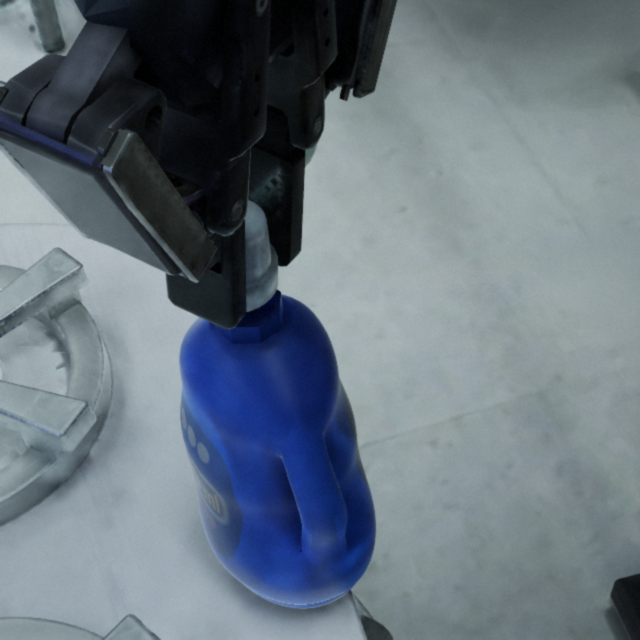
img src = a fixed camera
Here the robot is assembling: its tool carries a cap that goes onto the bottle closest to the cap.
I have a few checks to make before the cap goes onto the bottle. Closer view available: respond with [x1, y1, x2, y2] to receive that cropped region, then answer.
[140, 180, 320, 360]
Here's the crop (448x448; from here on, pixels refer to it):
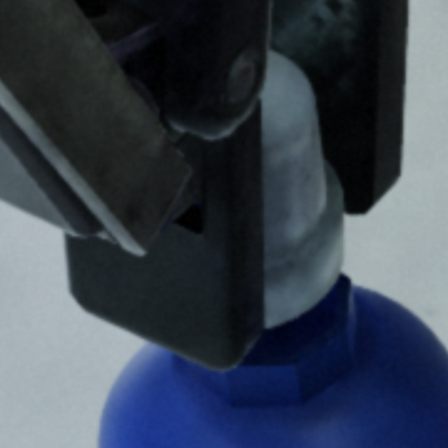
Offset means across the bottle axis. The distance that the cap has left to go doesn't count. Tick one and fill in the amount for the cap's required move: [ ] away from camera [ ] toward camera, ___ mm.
Toward camera, 3.6 mm
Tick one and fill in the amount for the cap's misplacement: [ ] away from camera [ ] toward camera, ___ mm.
Away from camera, 3.6 mm
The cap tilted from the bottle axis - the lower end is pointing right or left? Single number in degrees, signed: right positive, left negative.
-5.8
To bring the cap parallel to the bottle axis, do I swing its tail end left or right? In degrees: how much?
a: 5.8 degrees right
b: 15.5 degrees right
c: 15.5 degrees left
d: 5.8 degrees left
d
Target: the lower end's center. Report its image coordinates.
(232, 256)
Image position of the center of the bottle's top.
(266, 304)
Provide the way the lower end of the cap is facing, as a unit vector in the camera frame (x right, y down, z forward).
[-0.02, 0.69, 0.73]
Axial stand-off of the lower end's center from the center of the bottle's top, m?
0.0047 m
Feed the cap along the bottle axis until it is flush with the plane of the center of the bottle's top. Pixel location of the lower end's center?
(238, 286)
